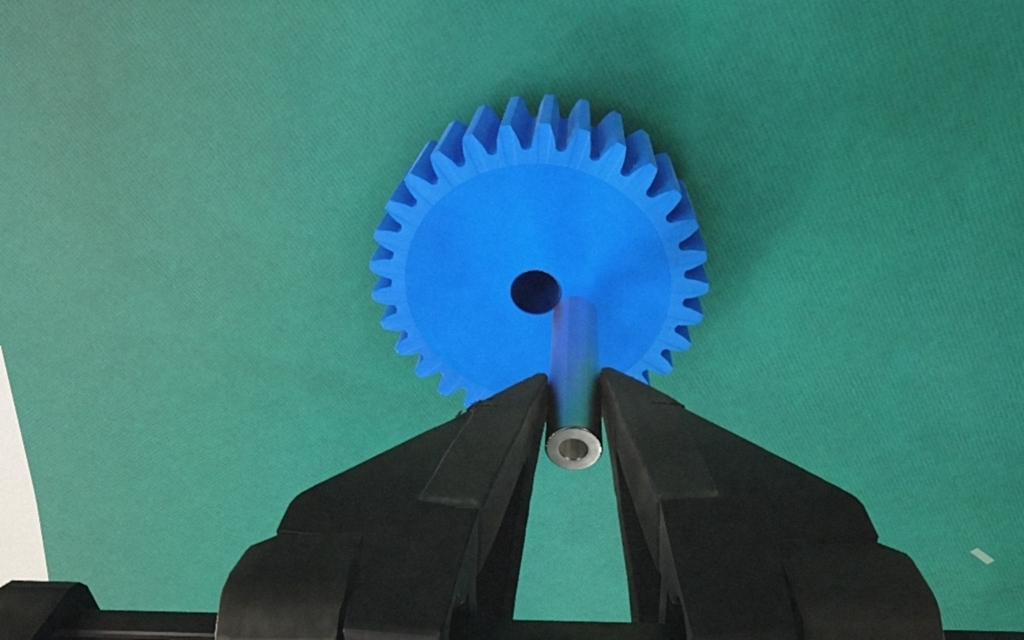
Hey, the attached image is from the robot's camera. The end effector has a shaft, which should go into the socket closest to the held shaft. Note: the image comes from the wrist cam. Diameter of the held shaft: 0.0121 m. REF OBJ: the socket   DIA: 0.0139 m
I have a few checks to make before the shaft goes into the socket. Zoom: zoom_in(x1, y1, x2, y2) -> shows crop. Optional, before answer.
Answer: zoom_in(480, 250, 680, 450)
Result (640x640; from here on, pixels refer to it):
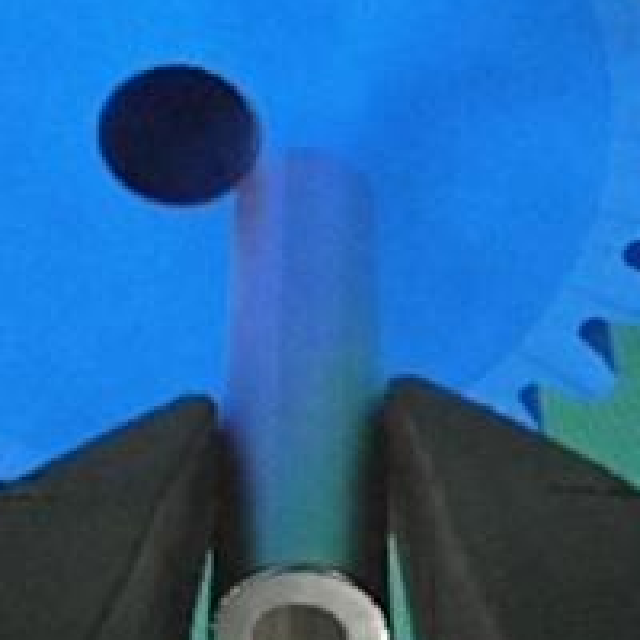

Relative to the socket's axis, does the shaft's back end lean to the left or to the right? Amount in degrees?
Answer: 0 deg

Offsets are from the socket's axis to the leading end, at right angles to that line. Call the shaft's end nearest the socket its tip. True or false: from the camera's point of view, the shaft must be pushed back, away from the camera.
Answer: True
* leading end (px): [304, 206]
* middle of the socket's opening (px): [178, 136]
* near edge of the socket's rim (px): [182, 67]
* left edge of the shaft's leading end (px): [233, 201]
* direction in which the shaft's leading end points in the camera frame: [0.08, -0.53, 0.84]
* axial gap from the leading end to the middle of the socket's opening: 13.0 mm
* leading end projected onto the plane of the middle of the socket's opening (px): [306, 133]
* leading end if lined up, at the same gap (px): [170, 209]
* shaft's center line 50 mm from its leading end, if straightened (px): [297, 590]
